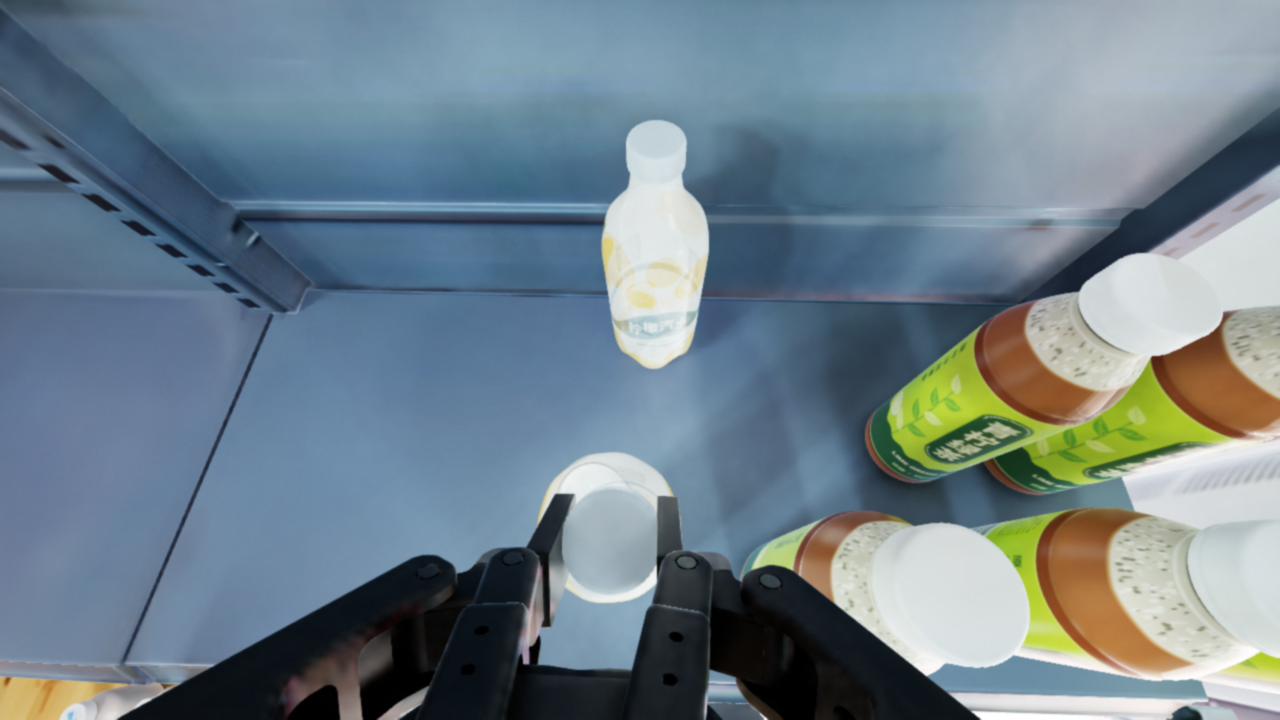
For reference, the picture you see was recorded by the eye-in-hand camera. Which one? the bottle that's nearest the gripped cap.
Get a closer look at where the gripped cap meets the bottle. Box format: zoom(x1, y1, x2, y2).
zoom(430, 380, 710, 660)
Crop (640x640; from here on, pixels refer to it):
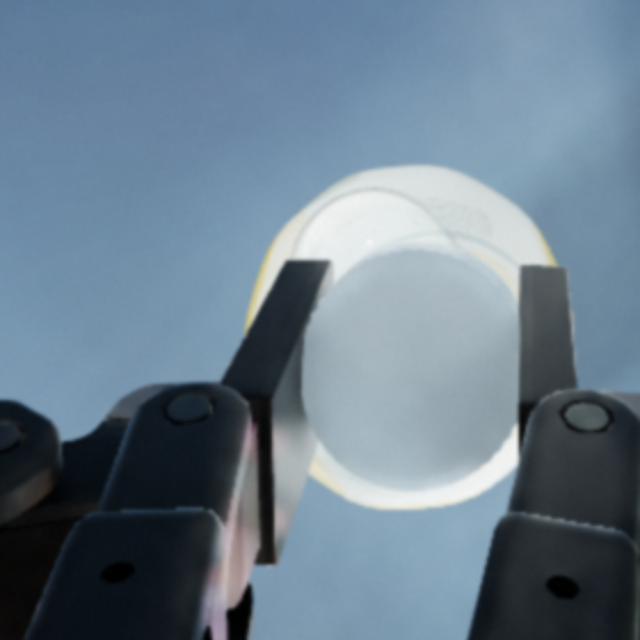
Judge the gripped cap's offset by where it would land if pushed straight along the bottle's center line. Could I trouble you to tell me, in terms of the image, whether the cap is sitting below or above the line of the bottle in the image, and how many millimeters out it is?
Below, 12.3 mm
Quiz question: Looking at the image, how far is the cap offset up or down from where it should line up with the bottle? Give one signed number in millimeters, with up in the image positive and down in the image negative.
-12.3 mm
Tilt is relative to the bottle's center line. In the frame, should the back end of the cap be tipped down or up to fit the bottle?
up
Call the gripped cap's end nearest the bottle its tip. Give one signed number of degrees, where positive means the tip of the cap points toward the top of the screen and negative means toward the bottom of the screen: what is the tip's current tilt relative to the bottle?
13
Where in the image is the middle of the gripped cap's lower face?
(421, 352)
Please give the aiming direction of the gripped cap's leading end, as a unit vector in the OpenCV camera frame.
[0.02, 0.21, 0.98]
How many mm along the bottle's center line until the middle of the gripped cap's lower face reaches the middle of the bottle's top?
Hard to tell from nearly end-on: about 0 to 9 mm. A side view would settle it.
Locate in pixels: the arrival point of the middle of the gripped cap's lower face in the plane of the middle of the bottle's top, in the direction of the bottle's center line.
(424, 356)
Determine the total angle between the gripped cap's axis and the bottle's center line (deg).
13
